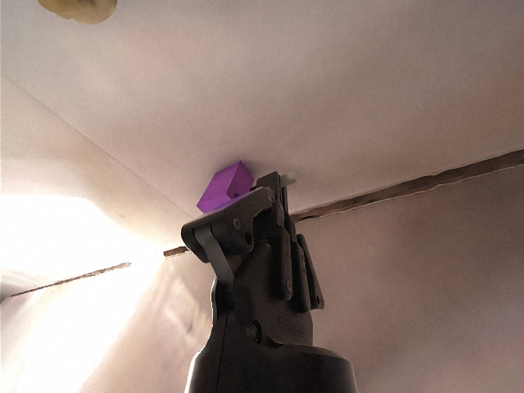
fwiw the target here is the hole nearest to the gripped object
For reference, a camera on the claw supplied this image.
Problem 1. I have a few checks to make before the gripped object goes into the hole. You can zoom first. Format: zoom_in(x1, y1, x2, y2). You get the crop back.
zoom_in(200, 140, 300, 240)
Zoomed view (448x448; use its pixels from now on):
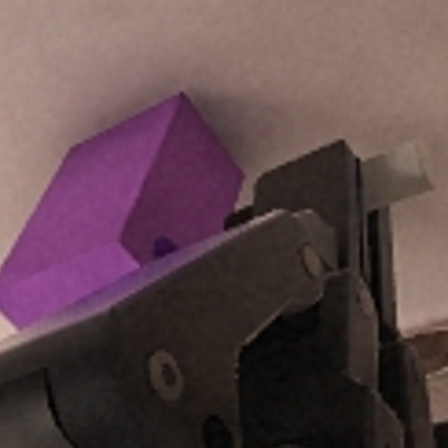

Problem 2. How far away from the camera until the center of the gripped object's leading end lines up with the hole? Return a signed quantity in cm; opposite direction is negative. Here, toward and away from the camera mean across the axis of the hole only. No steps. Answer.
-0.32

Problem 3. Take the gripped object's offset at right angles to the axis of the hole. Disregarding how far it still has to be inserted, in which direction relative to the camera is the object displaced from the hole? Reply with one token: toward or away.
away
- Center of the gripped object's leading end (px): (236, 235)
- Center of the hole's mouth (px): (168, 259)
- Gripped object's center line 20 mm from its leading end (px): (316, 203)
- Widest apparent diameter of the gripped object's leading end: 46 px
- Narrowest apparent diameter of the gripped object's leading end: 22 px
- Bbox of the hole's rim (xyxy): [152, 236, 184, 283]
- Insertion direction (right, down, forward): [-0.84, 0.31, 0.45]
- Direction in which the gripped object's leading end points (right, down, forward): [-0.84, 0.32, 0.44]
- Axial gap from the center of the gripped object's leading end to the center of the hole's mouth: 1.60 cm
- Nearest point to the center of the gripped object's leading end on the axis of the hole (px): (228, 236)
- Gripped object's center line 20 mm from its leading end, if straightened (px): (315, 204)
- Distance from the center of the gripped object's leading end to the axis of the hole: 0.33 cm
